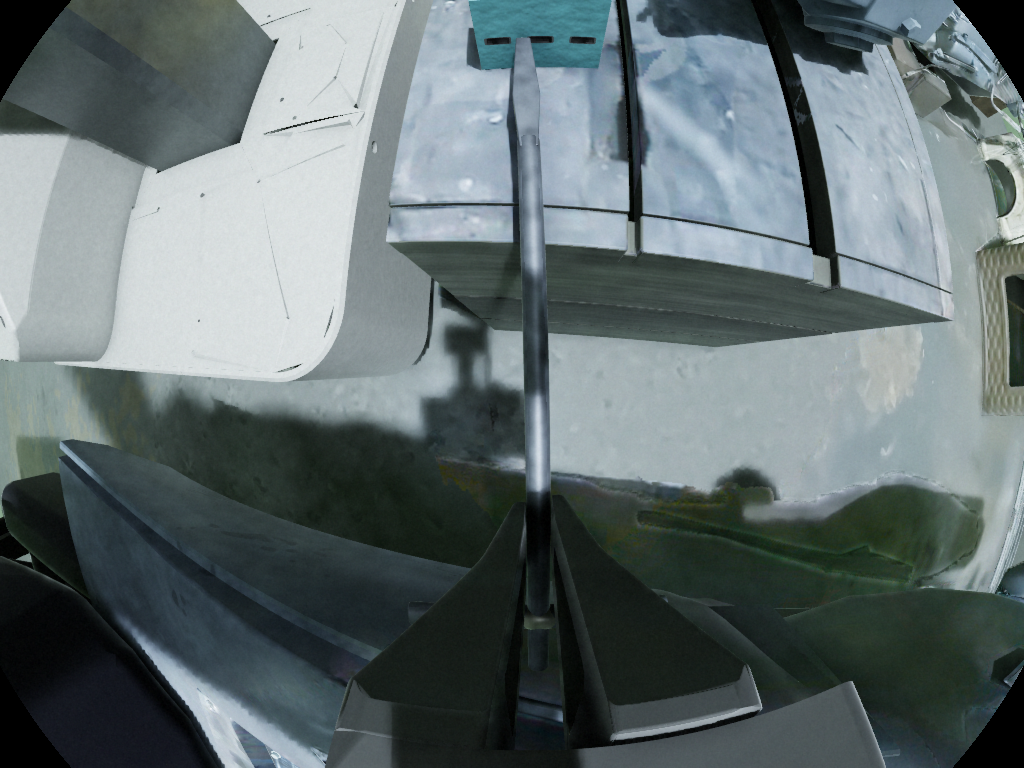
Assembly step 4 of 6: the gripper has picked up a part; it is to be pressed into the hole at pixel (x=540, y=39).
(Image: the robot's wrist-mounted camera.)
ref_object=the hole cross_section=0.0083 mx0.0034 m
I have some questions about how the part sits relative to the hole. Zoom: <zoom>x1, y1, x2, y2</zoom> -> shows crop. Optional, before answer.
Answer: <zoom>460, 0, 570, 110</zoom>
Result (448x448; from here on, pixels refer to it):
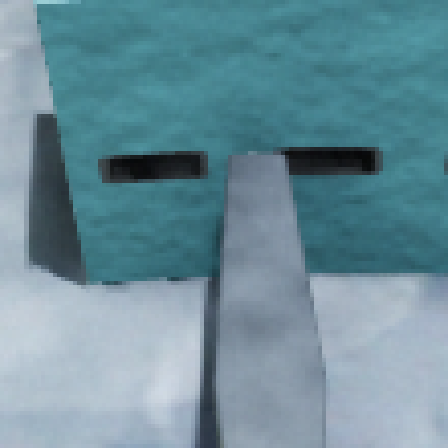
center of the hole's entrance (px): (327,161)
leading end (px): (256,155)
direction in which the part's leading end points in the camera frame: [-0.02, -1.00, -0.03]
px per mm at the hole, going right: 11.4
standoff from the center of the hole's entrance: 1 mm
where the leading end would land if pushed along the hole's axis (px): (256,150)
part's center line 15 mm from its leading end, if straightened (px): (261,266)
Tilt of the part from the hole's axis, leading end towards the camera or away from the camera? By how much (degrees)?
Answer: 0°
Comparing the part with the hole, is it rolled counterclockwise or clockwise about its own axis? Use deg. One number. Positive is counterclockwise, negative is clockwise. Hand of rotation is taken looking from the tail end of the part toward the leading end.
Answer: -1
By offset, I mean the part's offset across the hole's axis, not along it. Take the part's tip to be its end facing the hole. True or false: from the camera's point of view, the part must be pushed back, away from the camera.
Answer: True
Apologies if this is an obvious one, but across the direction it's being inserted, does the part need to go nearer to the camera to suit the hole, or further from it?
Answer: further
